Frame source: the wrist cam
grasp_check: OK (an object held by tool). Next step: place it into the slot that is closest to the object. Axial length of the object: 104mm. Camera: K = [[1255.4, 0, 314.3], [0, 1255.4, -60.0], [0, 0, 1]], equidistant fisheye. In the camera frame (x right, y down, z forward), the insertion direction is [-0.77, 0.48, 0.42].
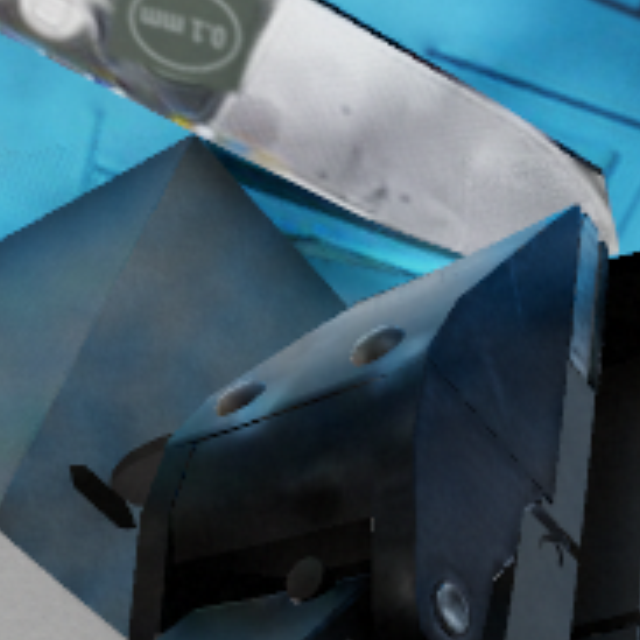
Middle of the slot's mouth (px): (102, 497)
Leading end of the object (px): (122, 489)
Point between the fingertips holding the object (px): (515, 338)
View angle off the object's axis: 46 deg
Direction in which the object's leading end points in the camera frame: [-0.77, 0.47, 0.43]
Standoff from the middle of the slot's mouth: 2 mm
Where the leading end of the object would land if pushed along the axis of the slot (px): (110, 493)

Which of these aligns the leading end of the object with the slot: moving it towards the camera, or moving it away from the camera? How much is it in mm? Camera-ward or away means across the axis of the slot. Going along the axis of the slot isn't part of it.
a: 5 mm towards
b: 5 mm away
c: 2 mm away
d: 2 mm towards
d

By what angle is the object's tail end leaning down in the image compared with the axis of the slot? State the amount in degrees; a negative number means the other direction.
+1

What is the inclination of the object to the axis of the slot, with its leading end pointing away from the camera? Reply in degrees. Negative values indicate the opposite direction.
0
